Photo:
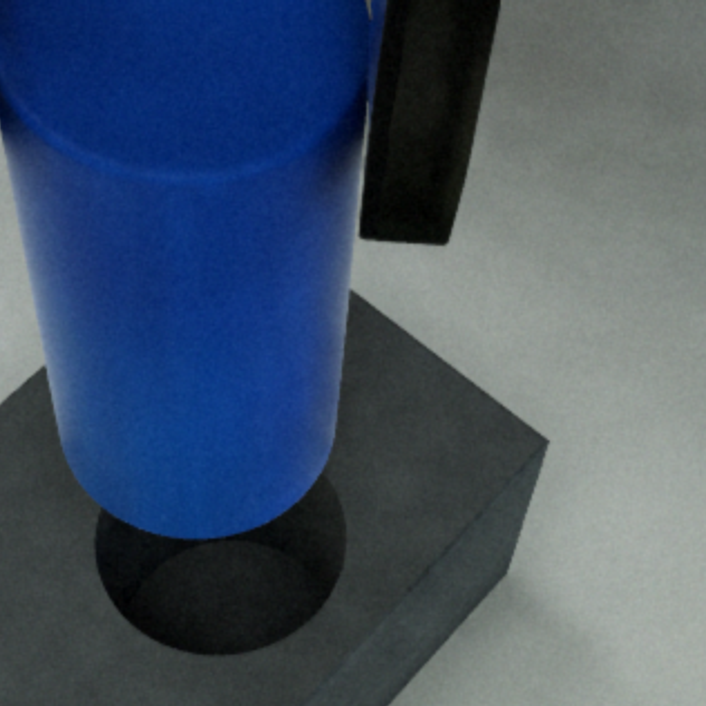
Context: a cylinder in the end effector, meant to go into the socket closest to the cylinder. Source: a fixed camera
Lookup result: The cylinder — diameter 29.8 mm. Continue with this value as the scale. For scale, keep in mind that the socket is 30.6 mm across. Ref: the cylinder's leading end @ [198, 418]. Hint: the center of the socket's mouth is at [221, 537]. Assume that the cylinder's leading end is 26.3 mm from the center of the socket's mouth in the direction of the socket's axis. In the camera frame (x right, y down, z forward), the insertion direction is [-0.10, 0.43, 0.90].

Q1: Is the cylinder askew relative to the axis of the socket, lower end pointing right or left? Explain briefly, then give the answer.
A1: Lower end at [198, 418]
50 mm back along its center line: [187, 115]
If it were straight, that would be at [172, 129]
The difference has a component of 16.3 px right
At about 12.4 px/mm, that's 16.3 / 12.4 = 1.3 mm
Its top leans asin(1.3 / 50) = 1° that way, so its lower end points left
Answer: Left
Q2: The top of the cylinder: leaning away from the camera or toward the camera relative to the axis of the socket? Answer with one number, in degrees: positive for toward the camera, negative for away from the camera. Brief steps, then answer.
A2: If it were straight, the cylinder would be seen about 28° from end-on
It's seen about 30° from end-on
Its top leans 30 - 28 = 2° away from the camera, so its lower end points toward the camera
Answer: -2
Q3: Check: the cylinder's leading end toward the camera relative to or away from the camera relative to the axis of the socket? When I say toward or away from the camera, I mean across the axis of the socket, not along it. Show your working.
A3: Lower end at [198, 418], socket at [221, 537]
Gap along the axis ≈ 26.3 mm
Pushed straight in, it lands at [208, 518]
Its miss has a component of 19.7 px away from the camera
Scale that way ≈ 7.45 px/mm
Offset = 19.7 / 7.45 = 2.6 mm
Answer: Away
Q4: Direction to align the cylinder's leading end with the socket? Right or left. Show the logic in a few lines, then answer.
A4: Lower end at [198, 418], socket at [221, 537]
Gap along the axis ≈ 26.3 mm
Pushed straight in, it lands at [208, 518]
Its miss has a component of 12.1 px left
Scale that way ≈ 8.26 px/mm
Offset = 12.1 / 8.26 = 1.5 mm
Answer: Right
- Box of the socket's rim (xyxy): [94, 426, 346, 654]
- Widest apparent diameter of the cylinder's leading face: 276 px
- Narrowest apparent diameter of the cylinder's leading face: 237 px
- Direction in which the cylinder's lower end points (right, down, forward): [-0.12, 0.46, 0.88]
